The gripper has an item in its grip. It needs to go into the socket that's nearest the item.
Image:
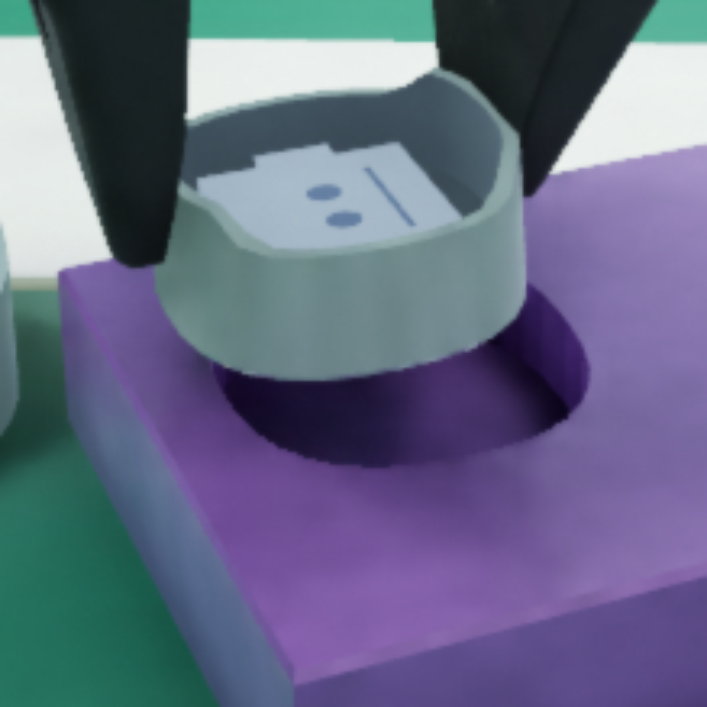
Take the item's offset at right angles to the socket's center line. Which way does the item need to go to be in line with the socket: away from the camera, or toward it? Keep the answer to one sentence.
It needs to go toward the camera.
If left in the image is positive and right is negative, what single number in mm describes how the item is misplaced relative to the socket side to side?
+4.0 mm
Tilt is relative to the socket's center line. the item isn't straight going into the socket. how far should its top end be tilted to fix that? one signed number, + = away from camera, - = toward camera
-3°
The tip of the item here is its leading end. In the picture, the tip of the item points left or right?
right
